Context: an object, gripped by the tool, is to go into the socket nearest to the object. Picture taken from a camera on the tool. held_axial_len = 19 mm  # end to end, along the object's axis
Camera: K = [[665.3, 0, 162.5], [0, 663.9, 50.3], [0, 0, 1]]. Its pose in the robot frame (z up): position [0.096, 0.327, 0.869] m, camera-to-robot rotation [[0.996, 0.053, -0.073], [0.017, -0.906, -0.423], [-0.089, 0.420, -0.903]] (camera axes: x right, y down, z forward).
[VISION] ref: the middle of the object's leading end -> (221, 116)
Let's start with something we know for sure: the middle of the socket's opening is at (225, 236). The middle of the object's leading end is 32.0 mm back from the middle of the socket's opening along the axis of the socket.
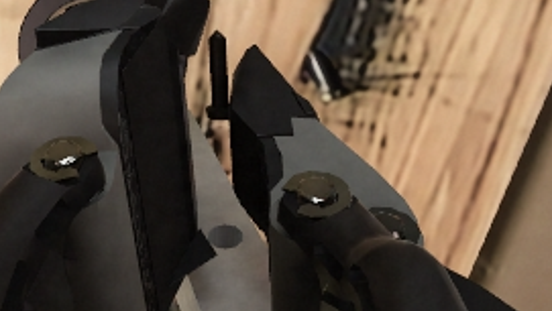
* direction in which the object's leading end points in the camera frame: [0.07, 0.97, 0.24]
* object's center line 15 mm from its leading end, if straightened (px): (217, 52)
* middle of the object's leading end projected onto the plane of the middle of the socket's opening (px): (228, 236)
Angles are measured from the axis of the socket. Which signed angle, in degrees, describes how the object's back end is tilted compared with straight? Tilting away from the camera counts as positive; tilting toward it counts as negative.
+10°
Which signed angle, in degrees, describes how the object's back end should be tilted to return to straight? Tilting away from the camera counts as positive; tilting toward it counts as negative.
-10°
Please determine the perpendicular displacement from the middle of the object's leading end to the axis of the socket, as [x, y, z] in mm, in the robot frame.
[-0.6, -0.1, 0.0]
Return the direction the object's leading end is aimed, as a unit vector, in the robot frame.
[0.10, -0.98, 0.18]
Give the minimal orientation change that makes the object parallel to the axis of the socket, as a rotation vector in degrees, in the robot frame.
[10, 1, 0]
